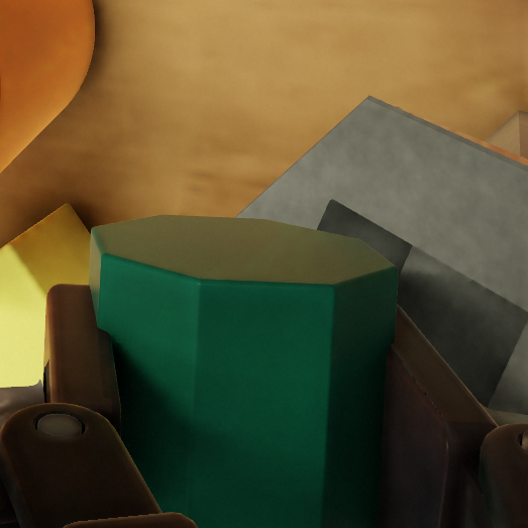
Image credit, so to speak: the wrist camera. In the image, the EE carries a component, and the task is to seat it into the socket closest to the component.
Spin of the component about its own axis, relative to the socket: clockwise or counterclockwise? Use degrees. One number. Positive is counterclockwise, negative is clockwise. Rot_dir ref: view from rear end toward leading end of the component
14

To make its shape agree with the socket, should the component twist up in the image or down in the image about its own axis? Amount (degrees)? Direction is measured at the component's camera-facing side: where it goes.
14 degrees down

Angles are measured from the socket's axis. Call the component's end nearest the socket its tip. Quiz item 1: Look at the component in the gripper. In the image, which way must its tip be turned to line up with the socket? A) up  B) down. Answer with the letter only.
B

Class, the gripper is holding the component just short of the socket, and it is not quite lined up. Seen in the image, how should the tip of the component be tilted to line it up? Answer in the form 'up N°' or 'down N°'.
down 18°

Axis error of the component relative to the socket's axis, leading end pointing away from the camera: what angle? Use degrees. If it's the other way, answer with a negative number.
12

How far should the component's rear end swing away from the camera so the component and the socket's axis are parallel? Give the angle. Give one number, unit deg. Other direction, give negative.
12

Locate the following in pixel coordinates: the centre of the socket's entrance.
x=365, y=373

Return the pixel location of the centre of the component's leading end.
x=305, y=360

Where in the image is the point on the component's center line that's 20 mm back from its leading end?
x=222, y=391

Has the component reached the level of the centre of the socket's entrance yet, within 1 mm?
no

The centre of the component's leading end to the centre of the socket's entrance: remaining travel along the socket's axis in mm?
12.7 mm

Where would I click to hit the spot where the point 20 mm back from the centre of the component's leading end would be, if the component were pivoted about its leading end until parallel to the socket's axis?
x=201, y=337

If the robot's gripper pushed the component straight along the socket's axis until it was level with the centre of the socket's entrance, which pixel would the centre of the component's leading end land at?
x=364, y=374
